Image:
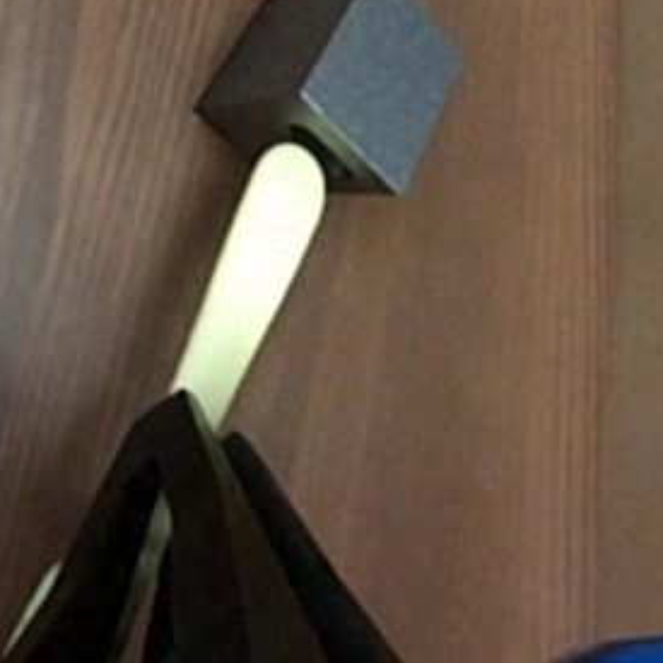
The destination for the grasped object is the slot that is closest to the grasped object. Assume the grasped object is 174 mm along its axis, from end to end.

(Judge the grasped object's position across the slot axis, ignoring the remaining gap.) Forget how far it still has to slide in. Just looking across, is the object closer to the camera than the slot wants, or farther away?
farther away

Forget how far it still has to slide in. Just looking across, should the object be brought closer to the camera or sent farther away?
closer

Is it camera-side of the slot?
No.

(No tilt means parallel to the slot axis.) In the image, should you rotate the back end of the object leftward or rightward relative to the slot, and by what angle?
Leftward, 5°

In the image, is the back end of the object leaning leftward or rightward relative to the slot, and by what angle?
Rightward, 5°

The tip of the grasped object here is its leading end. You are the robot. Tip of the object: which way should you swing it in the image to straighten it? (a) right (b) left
a

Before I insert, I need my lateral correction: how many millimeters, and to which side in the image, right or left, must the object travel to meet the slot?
4 mm, right

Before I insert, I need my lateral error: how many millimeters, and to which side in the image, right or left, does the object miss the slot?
4 mm, left

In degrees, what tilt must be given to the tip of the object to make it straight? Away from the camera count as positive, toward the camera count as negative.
-8°

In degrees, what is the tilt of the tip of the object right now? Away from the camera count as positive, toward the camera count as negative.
+8°

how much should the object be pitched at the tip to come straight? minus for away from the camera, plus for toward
+8°
